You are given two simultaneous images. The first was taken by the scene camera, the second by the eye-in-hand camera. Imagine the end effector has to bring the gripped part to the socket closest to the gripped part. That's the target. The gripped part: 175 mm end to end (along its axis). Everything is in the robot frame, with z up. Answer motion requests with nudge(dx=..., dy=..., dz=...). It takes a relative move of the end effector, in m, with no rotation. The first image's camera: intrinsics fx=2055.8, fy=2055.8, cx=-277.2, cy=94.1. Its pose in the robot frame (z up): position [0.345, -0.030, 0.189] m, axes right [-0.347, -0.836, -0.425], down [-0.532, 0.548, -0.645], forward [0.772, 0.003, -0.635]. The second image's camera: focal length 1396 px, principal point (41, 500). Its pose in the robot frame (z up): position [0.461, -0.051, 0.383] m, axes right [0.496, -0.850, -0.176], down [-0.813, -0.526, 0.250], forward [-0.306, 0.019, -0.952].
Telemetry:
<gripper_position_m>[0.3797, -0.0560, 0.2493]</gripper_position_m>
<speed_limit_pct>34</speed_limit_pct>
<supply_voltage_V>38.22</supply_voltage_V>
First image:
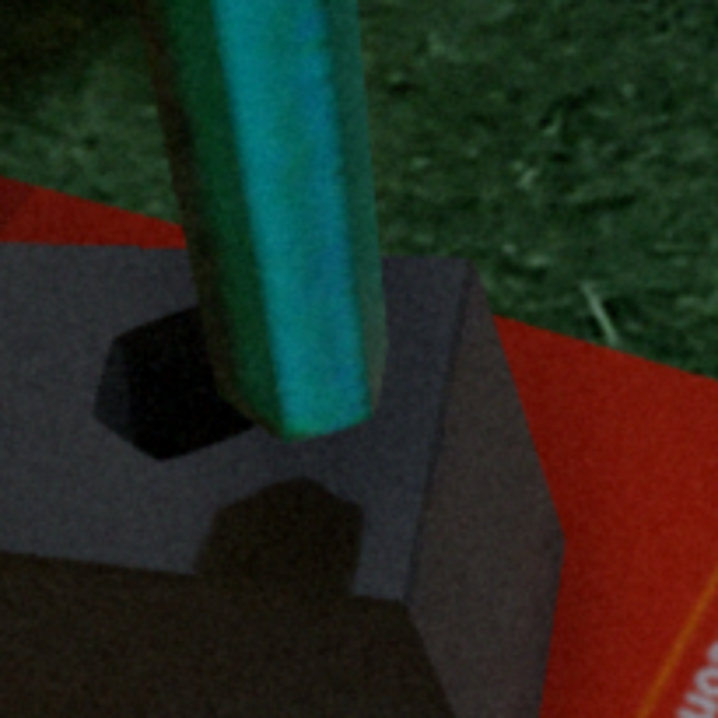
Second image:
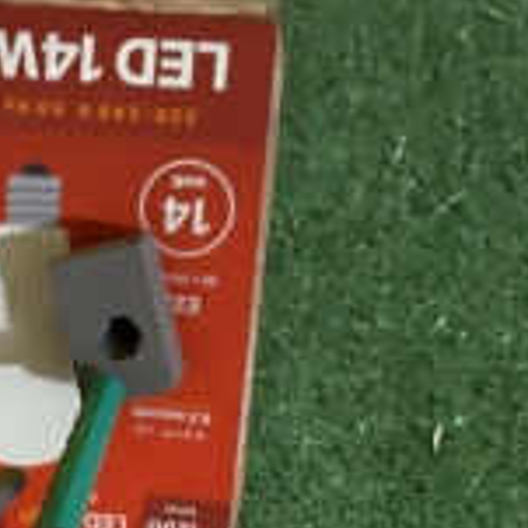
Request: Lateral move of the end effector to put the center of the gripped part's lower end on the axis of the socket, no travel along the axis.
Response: nudge(dx=0.0089, dy=0.0035, dz=0.0000)
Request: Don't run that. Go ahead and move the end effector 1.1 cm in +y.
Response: nudge(dx=0.0000, dy=0.0110, dz=0.0000)
